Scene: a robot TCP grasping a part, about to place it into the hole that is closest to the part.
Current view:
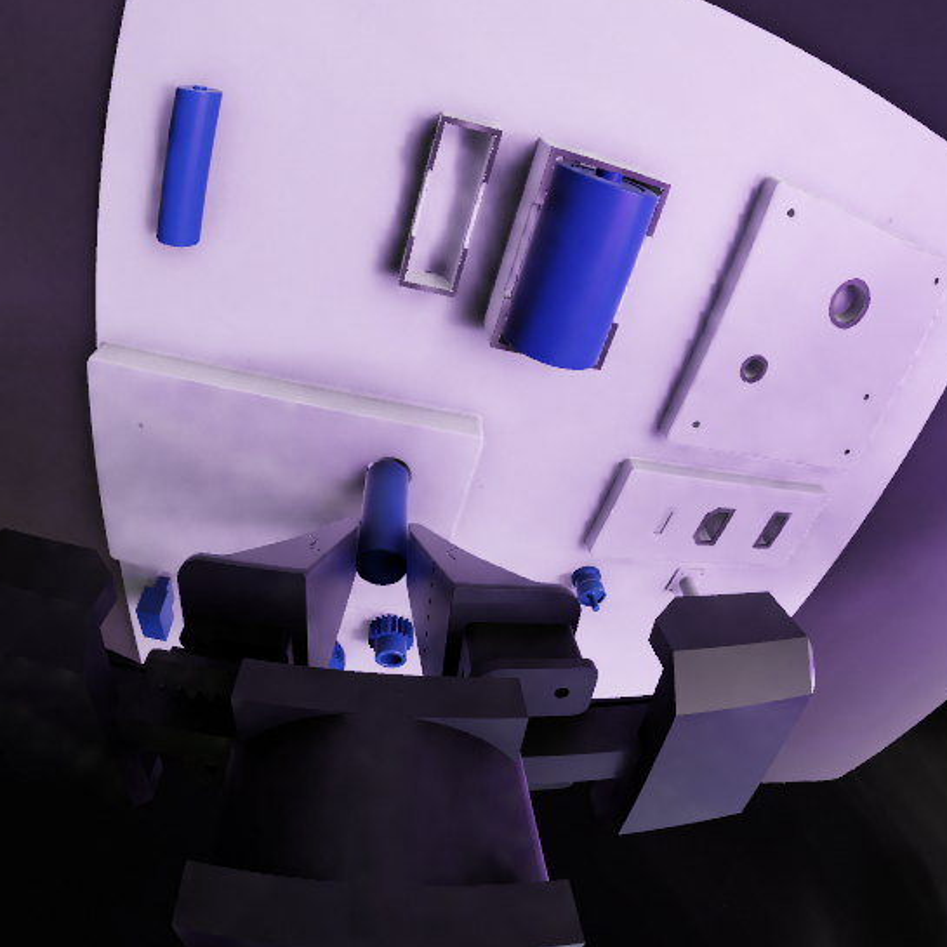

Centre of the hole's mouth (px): (388, 475)
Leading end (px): (387, 477)
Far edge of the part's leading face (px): (386, 494)
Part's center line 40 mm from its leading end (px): (382, 549)
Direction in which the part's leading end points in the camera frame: [-0.12, -0.41, 0.90]
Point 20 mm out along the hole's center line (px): (386, 511)
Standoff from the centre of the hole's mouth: 2 mm
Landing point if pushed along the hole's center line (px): (387, 474)
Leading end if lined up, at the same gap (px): (388, 478)

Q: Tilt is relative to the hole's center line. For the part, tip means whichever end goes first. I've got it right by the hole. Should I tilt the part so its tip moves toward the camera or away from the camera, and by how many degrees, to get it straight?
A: Tip toward the camera, 4°

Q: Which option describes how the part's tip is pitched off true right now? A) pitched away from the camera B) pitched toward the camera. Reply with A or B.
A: A

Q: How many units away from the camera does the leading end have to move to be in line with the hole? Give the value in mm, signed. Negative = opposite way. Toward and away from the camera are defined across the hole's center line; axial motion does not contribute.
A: +1

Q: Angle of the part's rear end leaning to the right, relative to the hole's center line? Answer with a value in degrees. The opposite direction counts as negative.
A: -1

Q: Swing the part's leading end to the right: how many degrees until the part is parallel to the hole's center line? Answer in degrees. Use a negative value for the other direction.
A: -1
